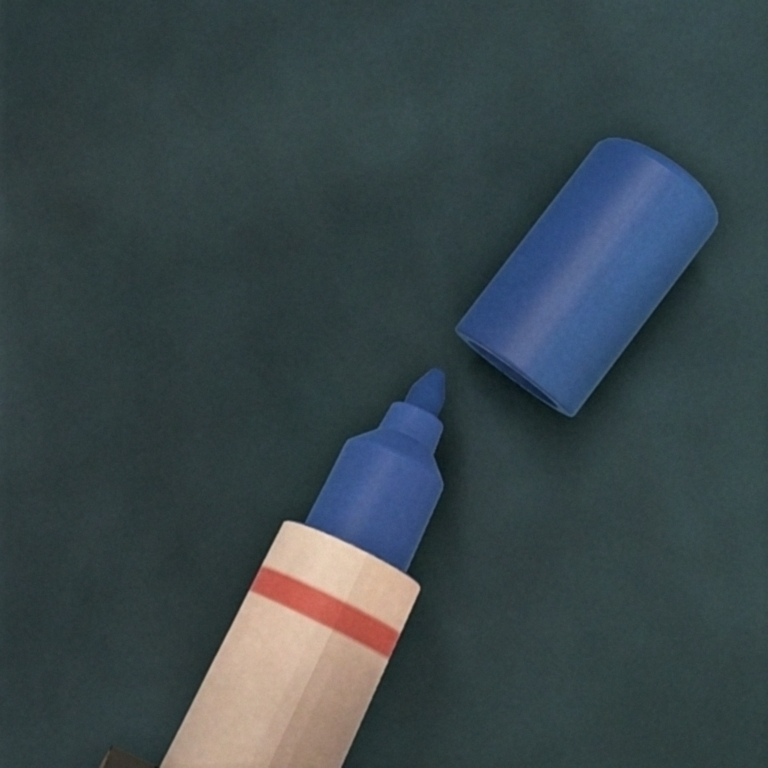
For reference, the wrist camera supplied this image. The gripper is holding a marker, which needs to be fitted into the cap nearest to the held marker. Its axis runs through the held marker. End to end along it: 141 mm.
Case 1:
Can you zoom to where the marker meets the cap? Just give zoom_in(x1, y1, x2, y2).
zoom_in(260, 220, 670, 630)
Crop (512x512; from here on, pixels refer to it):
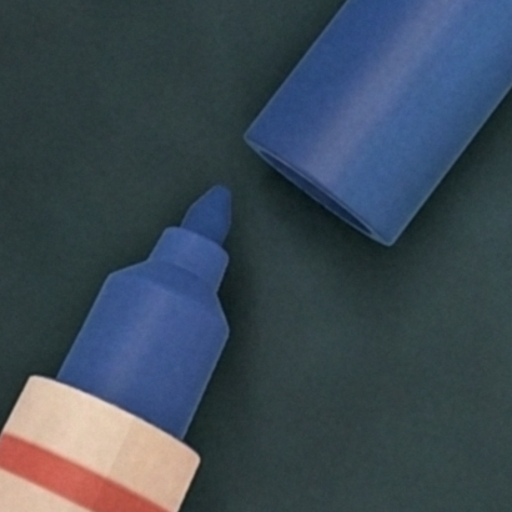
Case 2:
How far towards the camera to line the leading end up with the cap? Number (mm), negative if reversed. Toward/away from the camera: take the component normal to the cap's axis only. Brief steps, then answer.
Leading end at (223, 187), cap at (314, 191)
Gap along the axis ≈ 5.4 mm
Pushed straight in, it lands at (256, 145)
Its miss has a component of 1.8 px closer to the camera
Scale that way ≈ 0.71 px/mm
Offset = 1.8 / 0.71 = 2.5 mm
Final answer: -2.5
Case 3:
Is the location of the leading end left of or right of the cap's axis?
left
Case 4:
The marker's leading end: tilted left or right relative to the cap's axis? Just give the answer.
left
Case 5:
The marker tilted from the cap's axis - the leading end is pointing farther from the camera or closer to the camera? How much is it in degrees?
farther, 18 deg
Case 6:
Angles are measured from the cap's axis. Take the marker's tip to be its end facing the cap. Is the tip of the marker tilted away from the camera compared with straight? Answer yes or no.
yes
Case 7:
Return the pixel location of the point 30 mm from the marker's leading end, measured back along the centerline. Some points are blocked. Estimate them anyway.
(94, 460)
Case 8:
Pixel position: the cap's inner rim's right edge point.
(369, 232)
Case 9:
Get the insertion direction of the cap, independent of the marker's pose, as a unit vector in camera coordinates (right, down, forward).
[0.60, -0.80, -0.02]
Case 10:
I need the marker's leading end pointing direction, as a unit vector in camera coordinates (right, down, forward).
[0.42, -0.86, 0.29]
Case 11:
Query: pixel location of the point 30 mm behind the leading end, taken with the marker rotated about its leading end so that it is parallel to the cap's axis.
(46, 421)
